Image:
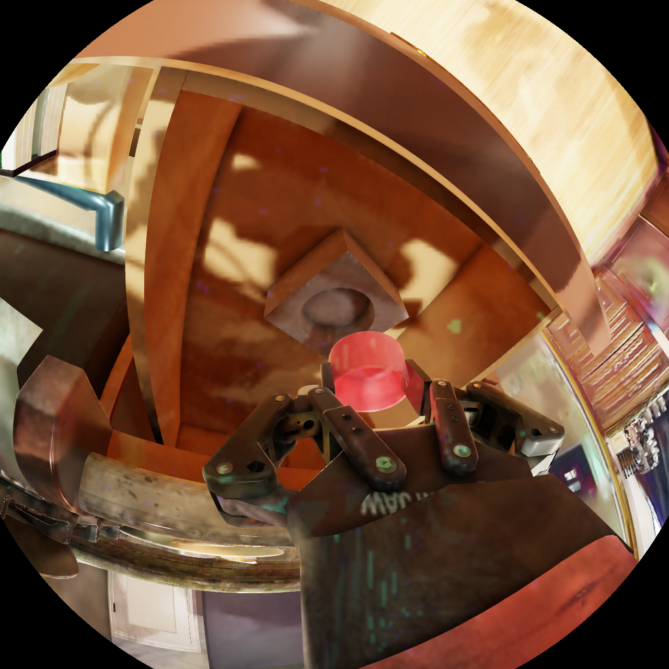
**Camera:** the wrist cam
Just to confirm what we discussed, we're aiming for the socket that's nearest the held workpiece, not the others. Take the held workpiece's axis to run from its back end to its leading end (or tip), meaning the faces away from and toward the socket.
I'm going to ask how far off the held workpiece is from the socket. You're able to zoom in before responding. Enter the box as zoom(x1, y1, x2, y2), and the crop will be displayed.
zoom(270, 220, 490, 440)
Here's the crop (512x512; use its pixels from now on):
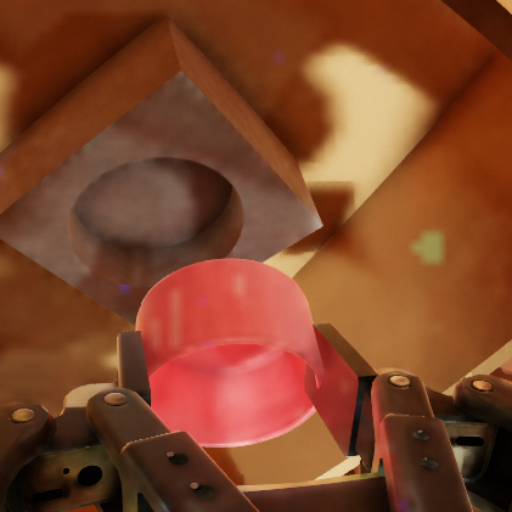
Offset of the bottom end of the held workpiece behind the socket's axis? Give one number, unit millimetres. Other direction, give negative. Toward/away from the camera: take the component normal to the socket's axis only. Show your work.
Leading end at (222, 315), socket at (156, 228)
Gap along the axis ≈ 24.5 mm
Pushed straight in, it lands at (210, 258)
Its miss has a component of 38.5 px away from the viewer
Scale that way ≈ 2.18 px/mm
Offset = 38.5 / 2.18 = 17.7 mm
=> +17.7
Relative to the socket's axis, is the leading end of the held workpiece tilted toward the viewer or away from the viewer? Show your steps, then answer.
If it were straight, the held workpiece would be seen about 53° from end-on
It's seen about 49° from end-on
Its back end leans 53 - 49 = 4° toward the viewer, so its leading end points away from the viewer
=> away
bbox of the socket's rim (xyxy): [67, 157, 243, 287]
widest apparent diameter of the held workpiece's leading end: 164 px
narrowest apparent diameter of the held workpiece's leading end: 110 px
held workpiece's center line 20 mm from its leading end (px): (227, 368)
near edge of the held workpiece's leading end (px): (215, 255)
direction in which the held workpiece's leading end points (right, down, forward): [0.01, -0.69, 0.72]
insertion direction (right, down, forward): [-0.08, -0.73, 0.68]
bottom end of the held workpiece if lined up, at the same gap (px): (164, 287)
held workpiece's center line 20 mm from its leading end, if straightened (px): (233, 370)
